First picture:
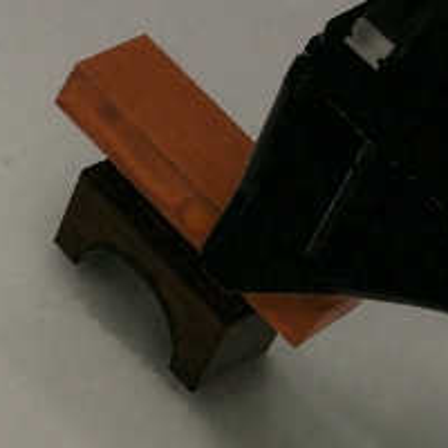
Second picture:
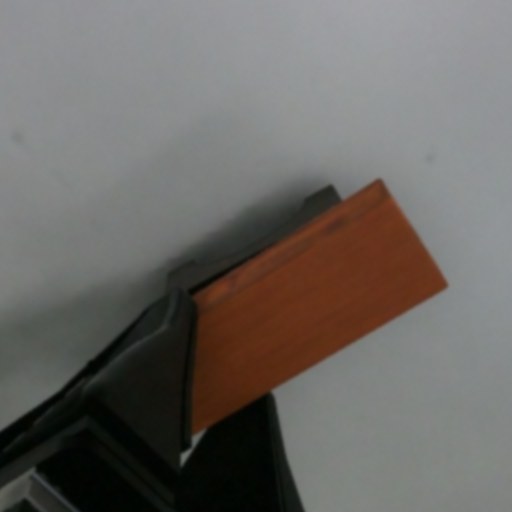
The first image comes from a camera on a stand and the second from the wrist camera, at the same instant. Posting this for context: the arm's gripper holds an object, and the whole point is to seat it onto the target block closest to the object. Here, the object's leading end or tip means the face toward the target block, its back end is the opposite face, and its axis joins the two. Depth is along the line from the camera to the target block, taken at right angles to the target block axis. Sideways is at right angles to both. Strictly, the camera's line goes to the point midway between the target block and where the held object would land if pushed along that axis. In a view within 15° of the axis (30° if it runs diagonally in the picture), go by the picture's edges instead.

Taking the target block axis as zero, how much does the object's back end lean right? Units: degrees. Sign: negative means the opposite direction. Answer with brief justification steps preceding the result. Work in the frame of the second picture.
Leading end at [265, 307]
10 mm back along its center line: [267, 327]
If it were straight, that would be at [267, 321]
The difference has a component of 0.9 px left
At about 3.92 px/mm, that's 0.9 / 3.92 = 0.2 mm
Its back end leans asin(0.2 / 10) = 1° that way, so its leading end points right
Answer: -1

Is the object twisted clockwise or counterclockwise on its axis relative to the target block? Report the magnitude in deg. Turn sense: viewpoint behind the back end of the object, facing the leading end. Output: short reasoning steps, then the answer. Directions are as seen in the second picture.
Across its leading end, its midline runs from [135, 387] to [408, 219]
Matched to the target block, that would run from [125, 376] to [416, 233]
So it's rolled about 6° counterclockwise
Answer: 6° counterclockwise

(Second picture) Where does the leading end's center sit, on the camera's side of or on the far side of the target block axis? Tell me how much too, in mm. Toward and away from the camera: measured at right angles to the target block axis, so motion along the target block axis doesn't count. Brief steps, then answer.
The second picture: leading end at [265, 307], target block at [276, 299]
The first picture: leading end at [204, 205], target block at [193, 226]
Let g be the gap along the axis, d the offset away from the second picture's camera, and s the offset to the right in the second picture
s ≈ -3.3 mm
In the second picture it looks 1.8 mm out along the axis: 0.35 g + 0.94 d + 0.02 s = 1.8
In the first picture it looks 5.9 mm out along the axis: 0.72 g + 0.45 d + 0.52 s = 5.9
Solving: g = 12.2 mm, d = -2.5 mm
Answer: 2.5 mm to the camera's side

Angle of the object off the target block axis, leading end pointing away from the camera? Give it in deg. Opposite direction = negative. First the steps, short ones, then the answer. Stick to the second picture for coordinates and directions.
If it were straight, the object would be seen about 21° from end-on
It's seen about 30° from end-on
Its back end leans 30 - 21 = 9° away from the camera, so its leading end points towards the camera
Answer: -9

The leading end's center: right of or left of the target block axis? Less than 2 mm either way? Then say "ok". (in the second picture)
Left
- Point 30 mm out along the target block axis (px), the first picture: [231, 145]
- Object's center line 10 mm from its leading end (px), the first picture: [222, 179]
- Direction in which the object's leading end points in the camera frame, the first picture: [-0.37, 0.57, 0.73]
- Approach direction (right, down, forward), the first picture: [-0.23, 0.57, 0.79]
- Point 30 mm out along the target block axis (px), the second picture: [283, 341]
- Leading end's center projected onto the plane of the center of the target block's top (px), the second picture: [263, 292]
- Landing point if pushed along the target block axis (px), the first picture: [189, 237]

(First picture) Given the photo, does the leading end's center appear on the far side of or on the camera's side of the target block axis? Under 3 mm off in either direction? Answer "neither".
Camera's side

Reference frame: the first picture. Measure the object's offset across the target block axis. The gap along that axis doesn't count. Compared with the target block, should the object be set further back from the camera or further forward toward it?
Further back
